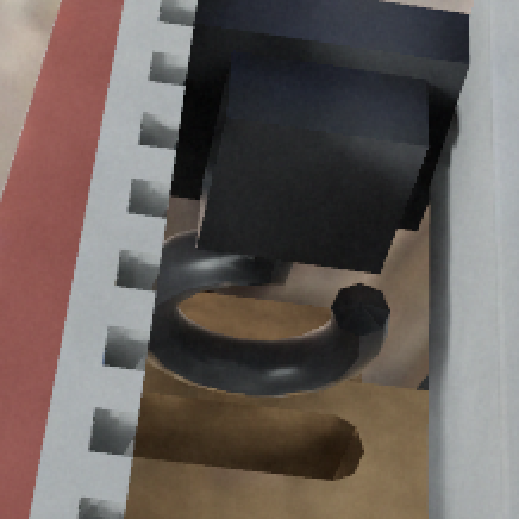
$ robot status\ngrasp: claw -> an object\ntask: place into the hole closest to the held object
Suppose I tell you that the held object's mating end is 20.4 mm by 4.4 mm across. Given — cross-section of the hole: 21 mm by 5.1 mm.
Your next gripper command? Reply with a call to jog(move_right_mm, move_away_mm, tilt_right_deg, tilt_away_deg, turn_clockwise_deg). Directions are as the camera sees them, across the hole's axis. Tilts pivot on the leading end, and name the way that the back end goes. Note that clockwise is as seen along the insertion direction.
jog(0.9, -3.3, -1, -8, 0)
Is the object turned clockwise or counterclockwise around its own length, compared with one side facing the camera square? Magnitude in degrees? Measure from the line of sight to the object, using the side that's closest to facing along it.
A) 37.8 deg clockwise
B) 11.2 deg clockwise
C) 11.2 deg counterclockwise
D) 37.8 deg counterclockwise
C
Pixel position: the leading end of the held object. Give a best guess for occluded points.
(234, 380)
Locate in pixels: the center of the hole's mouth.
(231, 435)
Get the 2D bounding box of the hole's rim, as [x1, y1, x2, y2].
[98, 391, 364, 480]
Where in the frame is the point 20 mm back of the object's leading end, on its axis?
(274, 241)
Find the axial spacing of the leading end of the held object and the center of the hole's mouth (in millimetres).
2.3
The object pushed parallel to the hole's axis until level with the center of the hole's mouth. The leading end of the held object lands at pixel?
(231, 391)
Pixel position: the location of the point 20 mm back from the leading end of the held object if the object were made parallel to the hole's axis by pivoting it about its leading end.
(260, 276)
